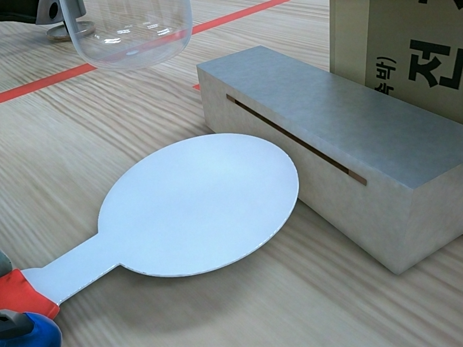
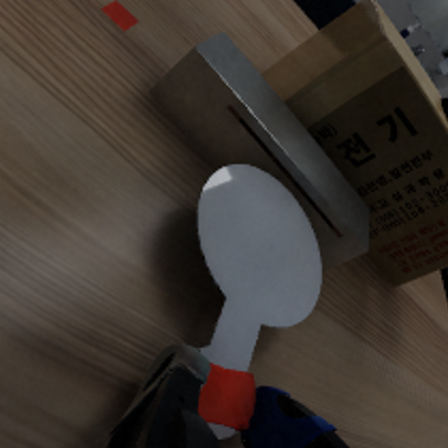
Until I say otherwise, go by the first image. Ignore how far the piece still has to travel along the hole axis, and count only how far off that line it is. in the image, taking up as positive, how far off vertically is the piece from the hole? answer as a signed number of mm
-3.4 mm

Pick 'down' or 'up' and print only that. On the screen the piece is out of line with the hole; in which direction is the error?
down

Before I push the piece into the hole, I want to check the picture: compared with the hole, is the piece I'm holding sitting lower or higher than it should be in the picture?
lower

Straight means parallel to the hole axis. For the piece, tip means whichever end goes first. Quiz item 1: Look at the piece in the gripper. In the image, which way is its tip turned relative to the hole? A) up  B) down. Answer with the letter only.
A

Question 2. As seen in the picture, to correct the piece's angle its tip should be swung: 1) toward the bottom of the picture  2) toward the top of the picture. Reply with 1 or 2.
1
